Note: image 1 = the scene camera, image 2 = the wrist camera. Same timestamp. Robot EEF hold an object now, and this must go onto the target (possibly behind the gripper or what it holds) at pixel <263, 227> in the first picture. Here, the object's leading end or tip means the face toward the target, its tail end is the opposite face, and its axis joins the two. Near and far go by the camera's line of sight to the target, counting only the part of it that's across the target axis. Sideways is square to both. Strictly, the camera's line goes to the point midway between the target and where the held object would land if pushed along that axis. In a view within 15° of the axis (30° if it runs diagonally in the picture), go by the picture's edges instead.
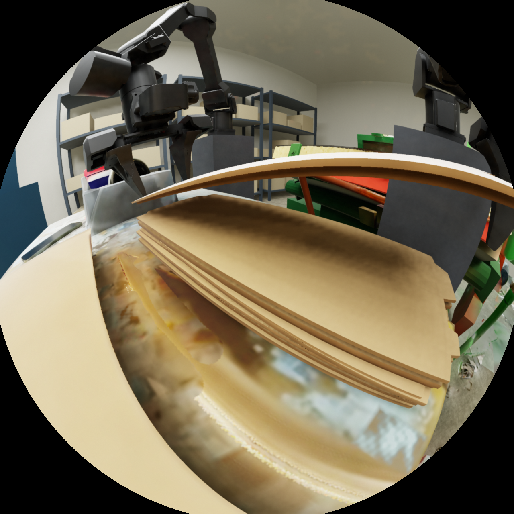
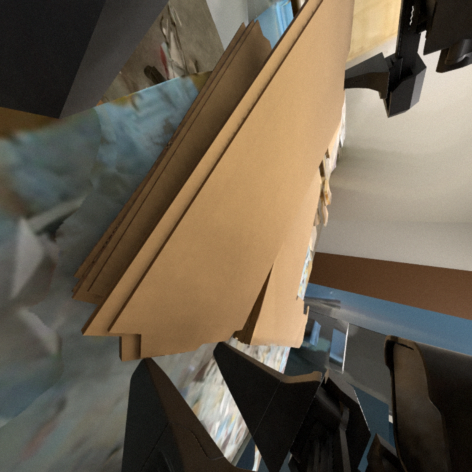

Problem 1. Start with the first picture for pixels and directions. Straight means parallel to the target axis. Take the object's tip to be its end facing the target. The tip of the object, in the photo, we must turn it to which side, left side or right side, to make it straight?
left
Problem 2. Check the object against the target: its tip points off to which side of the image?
Right
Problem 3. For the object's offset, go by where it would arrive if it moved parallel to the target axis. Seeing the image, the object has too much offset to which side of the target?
The left
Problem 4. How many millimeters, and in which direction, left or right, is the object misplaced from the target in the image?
3.1 mm, left
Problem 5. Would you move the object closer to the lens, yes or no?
Yes
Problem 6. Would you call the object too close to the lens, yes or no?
No
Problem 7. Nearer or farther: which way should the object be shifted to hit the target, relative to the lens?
Nearer
